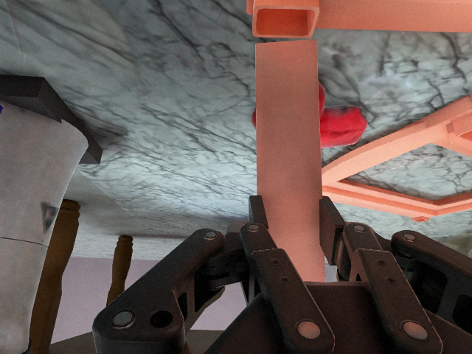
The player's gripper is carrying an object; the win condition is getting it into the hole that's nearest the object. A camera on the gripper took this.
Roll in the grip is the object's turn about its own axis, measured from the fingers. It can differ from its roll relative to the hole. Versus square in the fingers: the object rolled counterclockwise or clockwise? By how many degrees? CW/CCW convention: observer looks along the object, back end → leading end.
counterclockwise, 8 degrees

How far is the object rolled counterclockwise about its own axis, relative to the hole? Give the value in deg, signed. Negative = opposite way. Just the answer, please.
7

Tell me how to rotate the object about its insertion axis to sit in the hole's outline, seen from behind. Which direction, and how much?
Clockwise, 7 degrees

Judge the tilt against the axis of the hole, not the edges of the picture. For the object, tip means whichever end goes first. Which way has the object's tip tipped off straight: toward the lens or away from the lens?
Toward the lens, by 15°.

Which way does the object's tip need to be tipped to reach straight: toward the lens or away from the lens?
Away from the lens, by 15°.

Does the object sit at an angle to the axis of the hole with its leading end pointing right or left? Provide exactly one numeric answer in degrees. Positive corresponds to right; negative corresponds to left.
1

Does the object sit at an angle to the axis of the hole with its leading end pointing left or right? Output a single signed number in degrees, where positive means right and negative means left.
1

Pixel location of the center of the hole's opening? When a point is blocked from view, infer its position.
[284, 22]

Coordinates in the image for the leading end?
[285, 50]

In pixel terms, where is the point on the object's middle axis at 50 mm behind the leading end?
[286, 129]

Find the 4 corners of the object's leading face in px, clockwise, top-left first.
[254, 43], [317, 38], [312, 56], [256, 60]

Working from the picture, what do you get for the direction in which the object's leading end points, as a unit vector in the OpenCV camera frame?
[0.00, -0.99, 0.12]

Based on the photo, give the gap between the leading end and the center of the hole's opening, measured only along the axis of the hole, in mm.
23 mm

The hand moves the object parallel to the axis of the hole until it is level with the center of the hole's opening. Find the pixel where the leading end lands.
[284, 23]

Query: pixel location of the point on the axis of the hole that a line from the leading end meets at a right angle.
[285, 49]
